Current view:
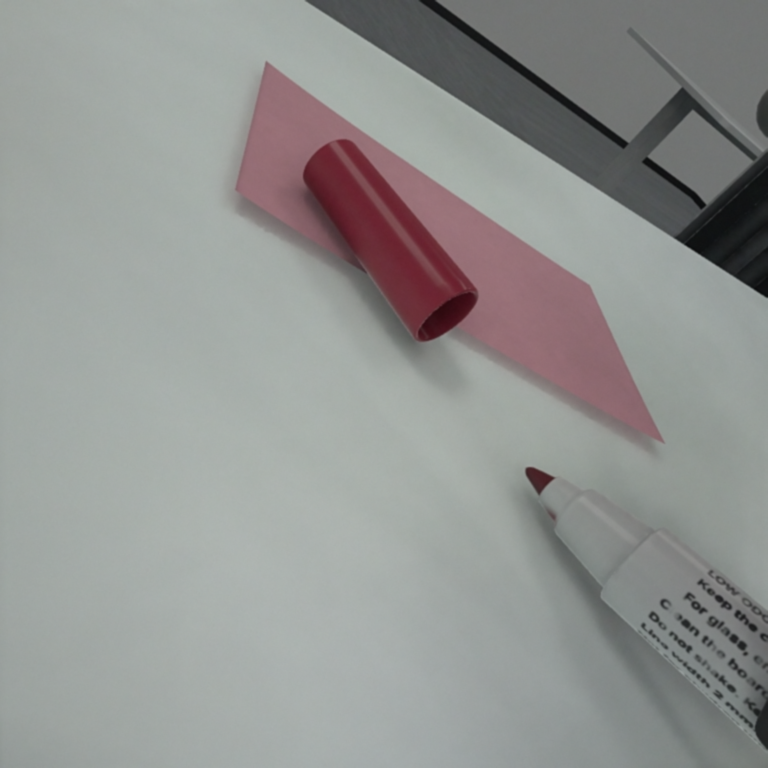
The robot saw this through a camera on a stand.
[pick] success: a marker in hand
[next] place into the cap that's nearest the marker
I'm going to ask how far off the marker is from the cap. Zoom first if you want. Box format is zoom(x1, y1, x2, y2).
zoom(340, 210, 720, 590)
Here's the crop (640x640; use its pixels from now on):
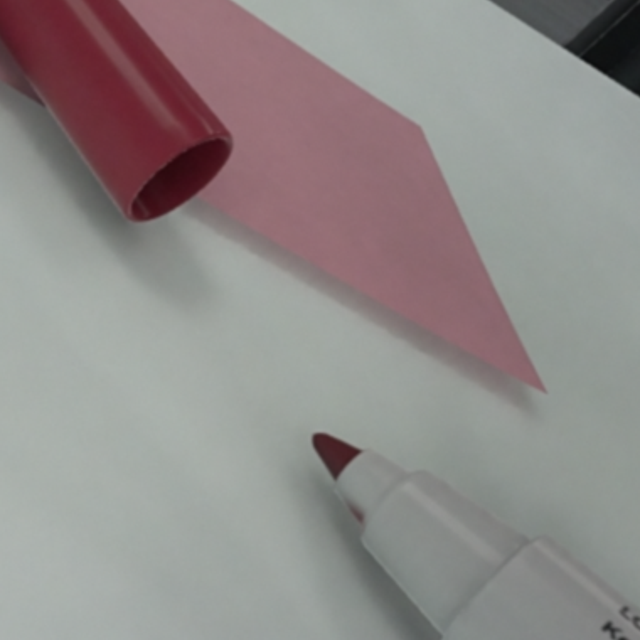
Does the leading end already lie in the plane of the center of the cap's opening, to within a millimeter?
no
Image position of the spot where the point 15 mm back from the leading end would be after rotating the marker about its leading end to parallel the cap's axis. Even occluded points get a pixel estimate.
[396, 546]
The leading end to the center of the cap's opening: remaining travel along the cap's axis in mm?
32.2 mm
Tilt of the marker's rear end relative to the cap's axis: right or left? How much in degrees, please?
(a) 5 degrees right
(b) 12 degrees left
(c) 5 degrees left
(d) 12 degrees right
d
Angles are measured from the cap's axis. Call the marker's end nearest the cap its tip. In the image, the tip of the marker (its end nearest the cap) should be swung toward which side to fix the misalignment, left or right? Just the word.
right
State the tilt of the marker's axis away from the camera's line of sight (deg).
72
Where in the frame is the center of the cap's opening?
[180, 180]
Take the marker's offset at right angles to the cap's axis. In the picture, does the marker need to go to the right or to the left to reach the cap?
It needs to go to the right.
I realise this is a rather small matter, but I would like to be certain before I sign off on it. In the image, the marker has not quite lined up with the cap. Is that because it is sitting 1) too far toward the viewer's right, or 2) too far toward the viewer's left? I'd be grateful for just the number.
2
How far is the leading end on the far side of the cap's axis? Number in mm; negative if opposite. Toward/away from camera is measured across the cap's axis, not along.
+2.3
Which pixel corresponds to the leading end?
[311, 433]
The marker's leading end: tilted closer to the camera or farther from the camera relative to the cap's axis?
farther
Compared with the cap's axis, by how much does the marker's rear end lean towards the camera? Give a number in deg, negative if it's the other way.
+10
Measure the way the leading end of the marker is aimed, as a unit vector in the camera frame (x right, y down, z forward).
[-0.64, -0.59, 0.49]
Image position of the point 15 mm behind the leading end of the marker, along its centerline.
[416, 525]
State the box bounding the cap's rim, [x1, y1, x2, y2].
[132, 139, 228, 218]
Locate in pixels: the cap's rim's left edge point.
[133, 216]
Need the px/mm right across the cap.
8.7
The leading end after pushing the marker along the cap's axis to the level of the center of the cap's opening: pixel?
[147, 214]
